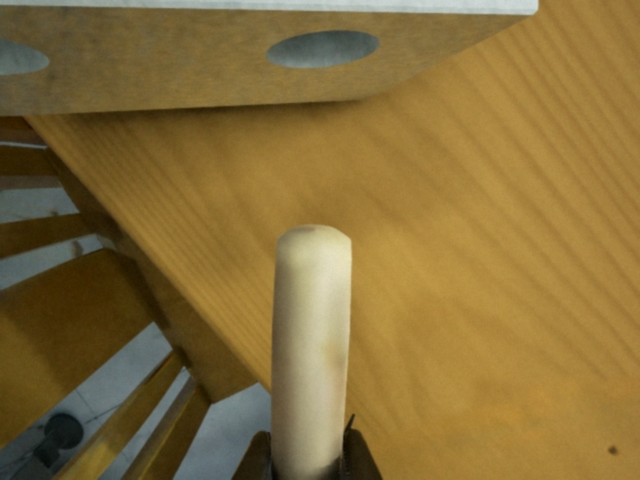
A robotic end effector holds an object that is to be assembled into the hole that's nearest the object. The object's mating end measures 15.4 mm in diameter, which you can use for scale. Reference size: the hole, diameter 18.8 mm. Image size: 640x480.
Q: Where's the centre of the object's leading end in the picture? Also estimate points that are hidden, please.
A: (314,230)
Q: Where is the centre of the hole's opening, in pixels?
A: (322,51)
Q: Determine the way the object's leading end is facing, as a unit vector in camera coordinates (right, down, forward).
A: [0.04, -0.94, -0.33]
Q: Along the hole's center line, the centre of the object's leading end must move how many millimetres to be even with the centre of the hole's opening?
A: 29.6 mm
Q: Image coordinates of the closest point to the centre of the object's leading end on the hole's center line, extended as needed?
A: (337,227)
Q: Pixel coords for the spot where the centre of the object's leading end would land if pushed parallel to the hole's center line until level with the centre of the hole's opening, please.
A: (297,54)
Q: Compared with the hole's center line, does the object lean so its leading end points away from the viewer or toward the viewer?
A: Toward
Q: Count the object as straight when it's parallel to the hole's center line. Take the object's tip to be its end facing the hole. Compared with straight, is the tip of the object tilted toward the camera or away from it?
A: The tip is tilted 9° toward the camera.
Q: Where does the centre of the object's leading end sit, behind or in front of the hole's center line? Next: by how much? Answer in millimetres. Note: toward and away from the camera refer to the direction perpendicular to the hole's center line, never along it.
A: 0.0 mm
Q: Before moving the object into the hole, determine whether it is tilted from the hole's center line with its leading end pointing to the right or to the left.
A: Right
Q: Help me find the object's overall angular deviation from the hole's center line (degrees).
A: 12 degrees
